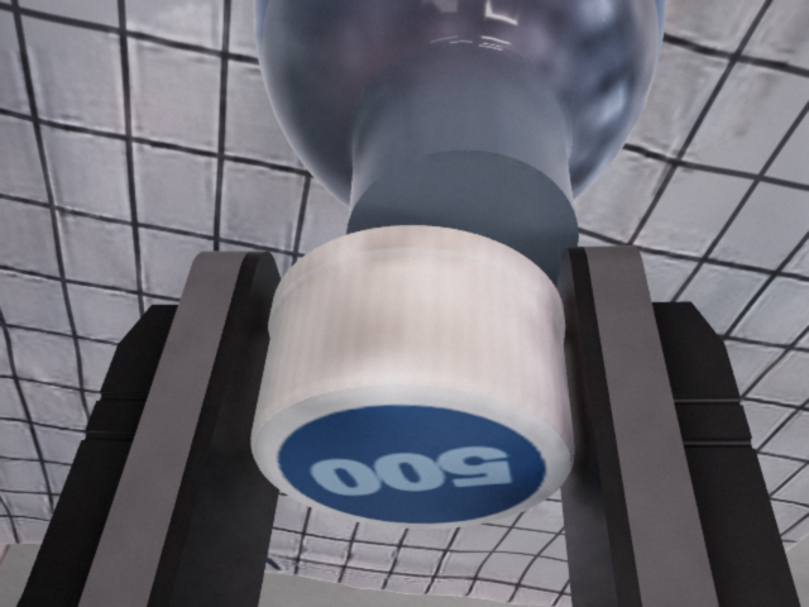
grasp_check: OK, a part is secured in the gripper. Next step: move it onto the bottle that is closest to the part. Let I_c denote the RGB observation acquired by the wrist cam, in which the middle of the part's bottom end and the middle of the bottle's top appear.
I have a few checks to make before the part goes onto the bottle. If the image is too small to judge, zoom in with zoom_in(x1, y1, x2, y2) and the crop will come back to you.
zoom_in(180, 40, 670, 530)
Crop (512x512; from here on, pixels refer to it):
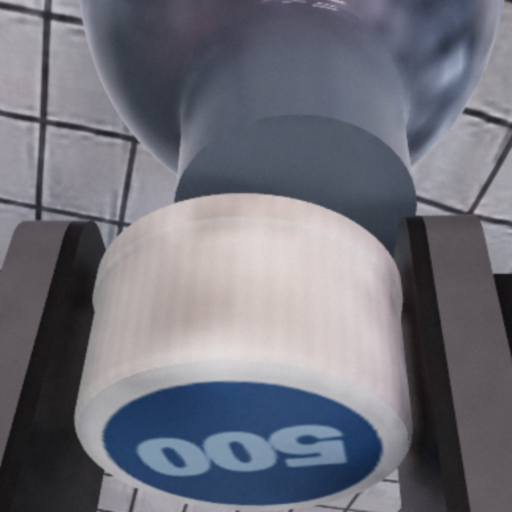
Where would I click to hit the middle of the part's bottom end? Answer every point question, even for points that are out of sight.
(248, 298)
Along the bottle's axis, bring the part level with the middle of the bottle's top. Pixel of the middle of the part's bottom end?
(249, 256)
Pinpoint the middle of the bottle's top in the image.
(293, 217)
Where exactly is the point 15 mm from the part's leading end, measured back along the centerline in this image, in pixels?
(242, 431)
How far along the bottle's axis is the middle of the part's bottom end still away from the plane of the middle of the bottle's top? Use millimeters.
6 mm
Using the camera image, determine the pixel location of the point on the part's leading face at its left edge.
(99, 296)
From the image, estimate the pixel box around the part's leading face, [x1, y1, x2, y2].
[98, 191, 401, 376]
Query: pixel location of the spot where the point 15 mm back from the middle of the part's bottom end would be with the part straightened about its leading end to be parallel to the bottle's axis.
(243, 422)
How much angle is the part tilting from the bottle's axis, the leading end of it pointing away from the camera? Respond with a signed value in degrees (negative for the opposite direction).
-5.6
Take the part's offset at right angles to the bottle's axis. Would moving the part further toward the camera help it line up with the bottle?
Yes
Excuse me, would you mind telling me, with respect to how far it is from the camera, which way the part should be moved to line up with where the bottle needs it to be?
Nearer the camera
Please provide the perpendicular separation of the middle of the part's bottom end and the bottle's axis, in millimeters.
7 mm
